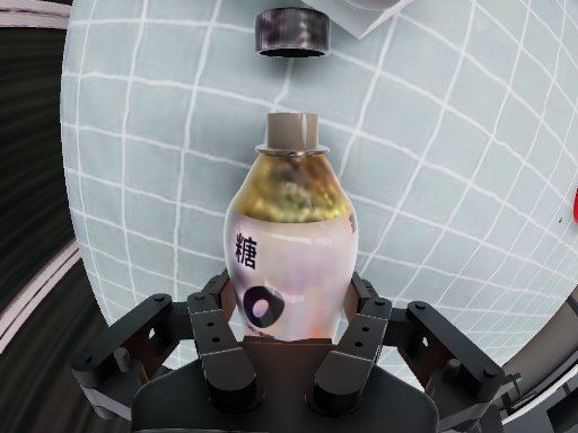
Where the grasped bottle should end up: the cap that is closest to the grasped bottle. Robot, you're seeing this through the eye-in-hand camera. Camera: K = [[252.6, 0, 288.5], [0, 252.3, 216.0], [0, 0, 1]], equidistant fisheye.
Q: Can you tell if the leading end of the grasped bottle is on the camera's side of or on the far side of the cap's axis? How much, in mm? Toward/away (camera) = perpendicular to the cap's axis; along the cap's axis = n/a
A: Hard to tell from this view: somewhere between 8.0 mm to the camera's side and 7.0 mm to the far side. I'd look again from closer, or from another side.
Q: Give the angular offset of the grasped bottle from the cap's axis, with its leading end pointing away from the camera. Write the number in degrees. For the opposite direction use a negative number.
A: +6.1
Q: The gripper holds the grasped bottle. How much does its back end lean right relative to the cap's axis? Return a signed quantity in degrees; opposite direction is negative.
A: 0.0
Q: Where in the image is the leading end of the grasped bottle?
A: (292,113)
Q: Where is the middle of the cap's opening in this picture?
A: (292,53)
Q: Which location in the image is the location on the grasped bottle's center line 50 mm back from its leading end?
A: (291,221)
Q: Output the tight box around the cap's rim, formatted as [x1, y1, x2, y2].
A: [259, 48, 324, 56]
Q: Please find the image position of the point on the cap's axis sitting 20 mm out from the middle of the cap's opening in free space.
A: (291,97)
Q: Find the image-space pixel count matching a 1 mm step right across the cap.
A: 2.4
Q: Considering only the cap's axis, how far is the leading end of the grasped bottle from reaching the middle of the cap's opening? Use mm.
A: 26.6 mm
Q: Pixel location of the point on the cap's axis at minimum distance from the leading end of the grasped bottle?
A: (291,112)
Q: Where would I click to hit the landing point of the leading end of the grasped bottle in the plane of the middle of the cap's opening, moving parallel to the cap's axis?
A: (292,52)
